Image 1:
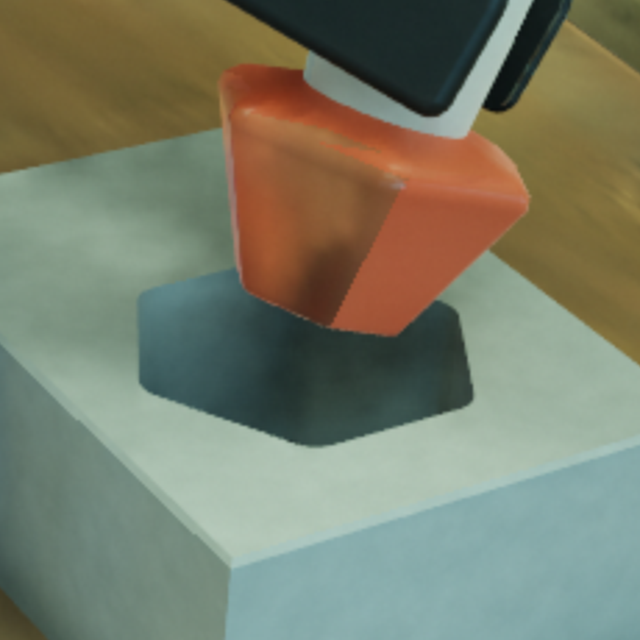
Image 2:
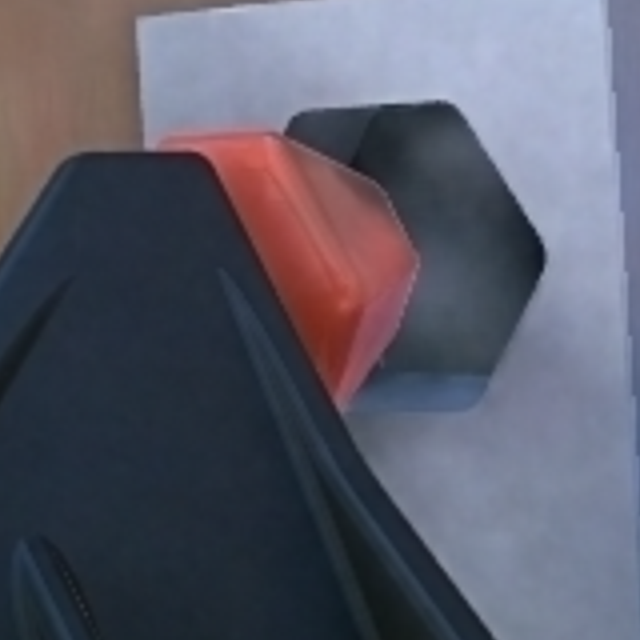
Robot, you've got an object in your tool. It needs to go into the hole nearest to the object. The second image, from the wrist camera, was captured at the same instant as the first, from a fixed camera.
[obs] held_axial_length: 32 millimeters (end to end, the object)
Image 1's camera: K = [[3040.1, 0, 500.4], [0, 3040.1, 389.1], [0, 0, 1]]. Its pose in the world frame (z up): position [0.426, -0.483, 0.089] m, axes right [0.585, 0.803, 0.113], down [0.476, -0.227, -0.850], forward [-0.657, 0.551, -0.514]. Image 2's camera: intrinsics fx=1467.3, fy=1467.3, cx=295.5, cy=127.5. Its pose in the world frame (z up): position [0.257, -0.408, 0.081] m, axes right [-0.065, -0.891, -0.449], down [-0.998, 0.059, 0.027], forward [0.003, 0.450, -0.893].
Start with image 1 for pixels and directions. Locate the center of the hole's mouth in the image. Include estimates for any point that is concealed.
(303, 346)
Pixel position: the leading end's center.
(315, 302)
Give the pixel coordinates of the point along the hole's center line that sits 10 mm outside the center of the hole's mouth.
(313, 243)
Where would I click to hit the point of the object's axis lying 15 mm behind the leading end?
(374, 136)
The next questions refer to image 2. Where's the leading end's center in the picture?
(356, 257)
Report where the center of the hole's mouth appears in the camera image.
(381, 258)
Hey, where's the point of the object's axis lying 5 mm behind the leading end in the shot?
(316, 267)
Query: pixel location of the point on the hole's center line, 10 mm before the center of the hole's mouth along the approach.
(334, 270)
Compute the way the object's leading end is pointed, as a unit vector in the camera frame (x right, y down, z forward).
[0.72, -0.12, 0.68]
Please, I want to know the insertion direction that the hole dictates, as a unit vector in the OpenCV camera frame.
[0.45, -0.03, 0.89]
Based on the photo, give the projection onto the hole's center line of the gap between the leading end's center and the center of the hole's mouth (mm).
4.6 mm
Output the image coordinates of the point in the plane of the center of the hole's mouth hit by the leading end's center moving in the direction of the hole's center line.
(377, 251)
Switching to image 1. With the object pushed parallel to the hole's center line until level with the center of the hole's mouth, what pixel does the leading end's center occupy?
(310, 349)
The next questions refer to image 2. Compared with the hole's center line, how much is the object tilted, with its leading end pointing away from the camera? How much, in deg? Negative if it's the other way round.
-21
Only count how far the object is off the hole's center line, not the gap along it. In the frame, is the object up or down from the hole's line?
It's up from the line in the frame.
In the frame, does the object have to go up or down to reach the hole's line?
It has to go down in the frame.
